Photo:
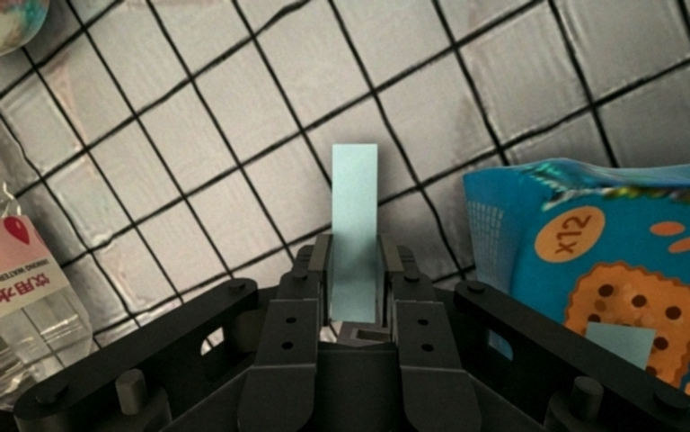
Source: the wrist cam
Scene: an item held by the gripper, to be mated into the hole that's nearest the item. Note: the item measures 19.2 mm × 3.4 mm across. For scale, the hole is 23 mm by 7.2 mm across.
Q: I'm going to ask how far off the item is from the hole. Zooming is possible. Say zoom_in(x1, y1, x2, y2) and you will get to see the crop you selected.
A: zoom_in(210, 140, 460, 390)
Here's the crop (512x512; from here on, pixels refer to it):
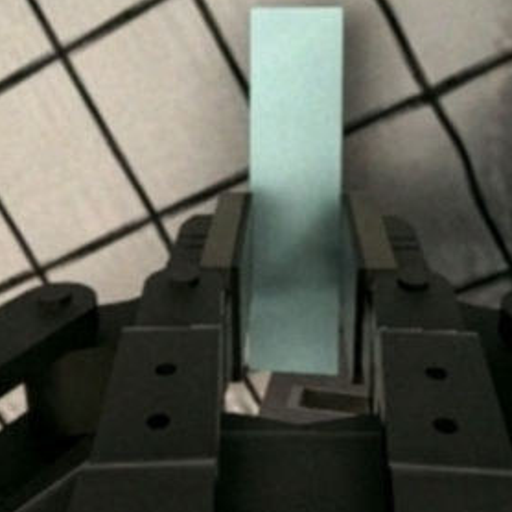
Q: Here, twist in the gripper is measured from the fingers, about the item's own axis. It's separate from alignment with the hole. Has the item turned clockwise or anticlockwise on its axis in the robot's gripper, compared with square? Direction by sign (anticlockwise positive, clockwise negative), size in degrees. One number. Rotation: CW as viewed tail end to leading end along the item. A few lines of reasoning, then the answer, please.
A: Across its leading end, its midline runs from [249, 366] to [338, 372]
Square in the fingers, that would run from [248, 368] to [338, 370]
So it's rolled about 7° clockwise
Answer: -7
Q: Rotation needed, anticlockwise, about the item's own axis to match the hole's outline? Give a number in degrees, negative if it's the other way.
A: -3
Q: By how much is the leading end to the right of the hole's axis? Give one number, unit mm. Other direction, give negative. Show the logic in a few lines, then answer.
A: Leading end at [293, 369], hole at [352, 404]
Gap along the axis ≈ 7.8 mm
Pushed straight in, it lands at [292, 401]
Its miss has a component of 59.9 px to the left
Scale that way ≈ 4.64 px/mm
Offset = 59.9 / 4.64 = 12.9 mm
Answer: -12.9
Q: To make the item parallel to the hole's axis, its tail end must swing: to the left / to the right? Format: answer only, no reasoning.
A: Right
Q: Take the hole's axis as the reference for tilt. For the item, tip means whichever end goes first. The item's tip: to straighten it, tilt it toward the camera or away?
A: Away, by 12°.
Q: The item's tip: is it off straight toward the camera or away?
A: Toward, by 12°.
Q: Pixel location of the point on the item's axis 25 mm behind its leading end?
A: [294, 253]
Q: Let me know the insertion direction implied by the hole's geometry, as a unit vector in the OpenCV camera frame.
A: [-0.02, 0.96, 0.28]
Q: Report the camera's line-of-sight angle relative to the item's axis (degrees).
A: 70
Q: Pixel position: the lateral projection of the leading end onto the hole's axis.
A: [354, 372]
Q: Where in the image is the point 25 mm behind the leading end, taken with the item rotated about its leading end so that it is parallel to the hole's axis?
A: [297, 261]
